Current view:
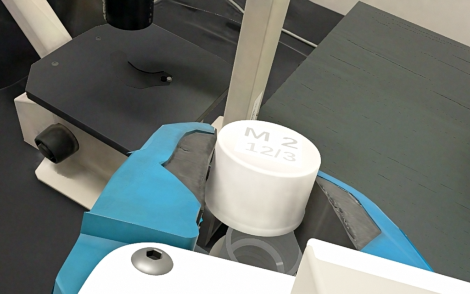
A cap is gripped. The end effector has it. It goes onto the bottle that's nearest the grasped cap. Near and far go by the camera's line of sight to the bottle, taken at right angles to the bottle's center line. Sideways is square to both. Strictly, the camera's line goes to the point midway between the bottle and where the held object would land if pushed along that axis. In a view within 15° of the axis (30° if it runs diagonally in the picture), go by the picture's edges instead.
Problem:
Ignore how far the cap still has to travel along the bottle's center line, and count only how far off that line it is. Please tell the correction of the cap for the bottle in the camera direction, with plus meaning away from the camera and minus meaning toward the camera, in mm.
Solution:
-3 mm

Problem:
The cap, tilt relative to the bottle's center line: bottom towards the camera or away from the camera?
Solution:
Towards

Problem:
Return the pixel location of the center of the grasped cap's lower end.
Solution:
[254, 200]

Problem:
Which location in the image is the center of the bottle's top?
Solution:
[265, 243]

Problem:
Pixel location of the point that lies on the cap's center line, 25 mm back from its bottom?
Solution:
[268, 148]

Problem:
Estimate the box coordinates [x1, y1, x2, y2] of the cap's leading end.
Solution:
[204, 171, 303, 236]

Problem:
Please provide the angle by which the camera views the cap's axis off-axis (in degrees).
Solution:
54 degrees

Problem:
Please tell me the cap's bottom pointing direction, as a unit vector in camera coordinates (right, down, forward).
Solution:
[-0.20, 0.85, 0.49]

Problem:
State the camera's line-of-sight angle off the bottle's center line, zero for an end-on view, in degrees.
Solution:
32 degrees

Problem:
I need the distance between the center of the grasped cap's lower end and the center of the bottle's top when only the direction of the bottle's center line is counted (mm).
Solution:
21 mm

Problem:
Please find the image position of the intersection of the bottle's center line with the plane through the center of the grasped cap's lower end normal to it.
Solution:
[277, 217]

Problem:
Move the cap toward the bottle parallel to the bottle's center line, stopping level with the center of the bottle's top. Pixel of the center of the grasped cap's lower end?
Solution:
[243, 227]
